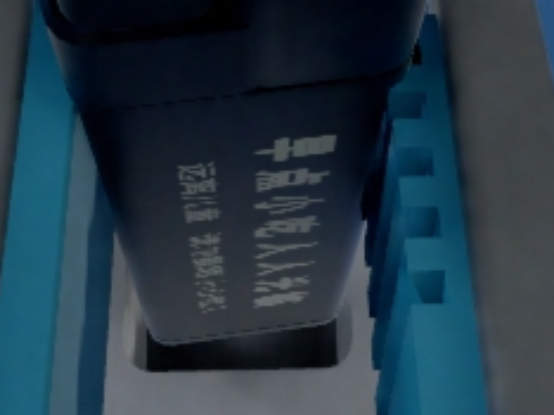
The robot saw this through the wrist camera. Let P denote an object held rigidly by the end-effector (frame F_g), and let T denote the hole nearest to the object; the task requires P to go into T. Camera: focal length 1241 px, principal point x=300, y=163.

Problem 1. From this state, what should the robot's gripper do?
Roll the object 7 degrees clockwise, as seen from its top. Then push it straight in.
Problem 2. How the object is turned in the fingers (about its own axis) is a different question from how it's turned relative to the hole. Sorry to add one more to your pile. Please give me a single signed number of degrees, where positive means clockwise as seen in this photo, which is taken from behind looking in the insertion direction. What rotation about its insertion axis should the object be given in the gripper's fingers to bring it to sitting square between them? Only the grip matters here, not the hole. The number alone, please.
7
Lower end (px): x=241, y=285
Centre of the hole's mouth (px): x=238, y=299
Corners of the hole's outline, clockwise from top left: x=126, y=233, x=348, y=229, x=354, y=368, x=123, y=372
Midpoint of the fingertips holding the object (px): x=239, y=99
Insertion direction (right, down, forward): [-0.03, 0.34, 0.94]
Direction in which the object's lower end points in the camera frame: [-0.04, 0.35, 0.94]
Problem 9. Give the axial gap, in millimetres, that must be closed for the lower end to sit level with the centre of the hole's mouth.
Can't tell exactly when looking along the axis: about 0 to 10 mm. A side view would settle it.
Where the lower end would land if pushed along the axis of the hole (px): x=242, y=298
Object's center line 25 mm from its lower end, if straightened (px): x=236, y=213
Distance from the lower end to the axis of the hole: 0.4 mm
